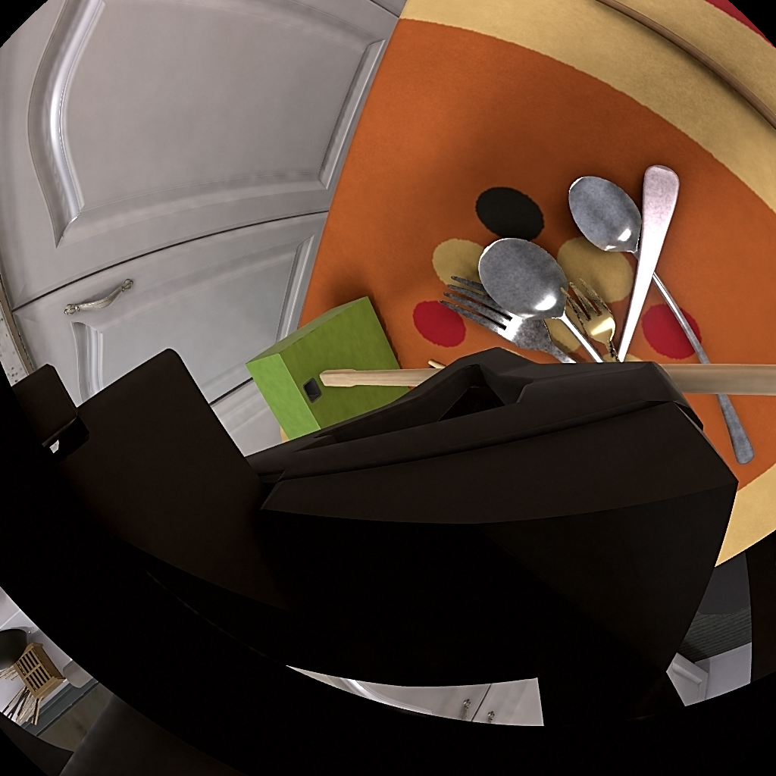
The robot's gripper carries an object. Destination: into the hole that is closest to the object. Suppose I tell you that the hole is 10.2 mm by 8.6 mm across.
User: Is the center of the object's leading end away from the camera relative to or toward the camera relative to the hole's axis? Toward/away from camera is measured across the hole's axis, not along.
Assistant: Toward
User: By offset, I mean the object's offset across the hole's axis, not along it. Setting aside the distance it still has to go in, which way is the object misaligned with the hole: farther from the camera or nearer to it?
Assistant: Nearer
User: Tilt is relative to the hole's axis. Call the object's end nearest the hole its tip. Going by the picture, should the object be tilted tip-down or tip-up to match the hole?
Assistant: tip-down
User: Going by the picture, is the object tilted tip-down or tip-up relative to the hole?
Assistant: tip-up
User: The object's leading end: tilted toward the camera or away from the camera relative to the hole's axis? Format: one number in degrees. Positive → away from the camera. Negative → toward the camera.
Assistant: 15
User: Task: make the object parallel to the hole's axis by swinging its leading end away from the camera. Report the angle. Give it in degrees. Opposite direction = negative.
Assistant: -15
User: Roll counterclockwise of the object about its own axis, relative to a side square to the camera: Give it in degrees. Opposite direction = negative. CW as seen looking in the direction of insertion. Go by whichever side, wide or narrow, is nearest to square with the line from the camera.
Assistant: 30
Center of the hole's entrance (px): (312, 390)
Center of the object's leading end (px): (325, 377)
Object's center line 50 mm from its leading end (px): (380, 377)
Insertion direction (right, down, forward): [-0.77, 0.10, 0.63]
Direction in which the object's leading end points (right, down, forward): [-0.59, -0.02, 0.81]
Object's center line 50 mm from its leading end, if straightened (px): (402, 364)
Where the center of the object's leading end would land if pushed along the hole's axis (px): (309, 380)
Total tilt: 16°
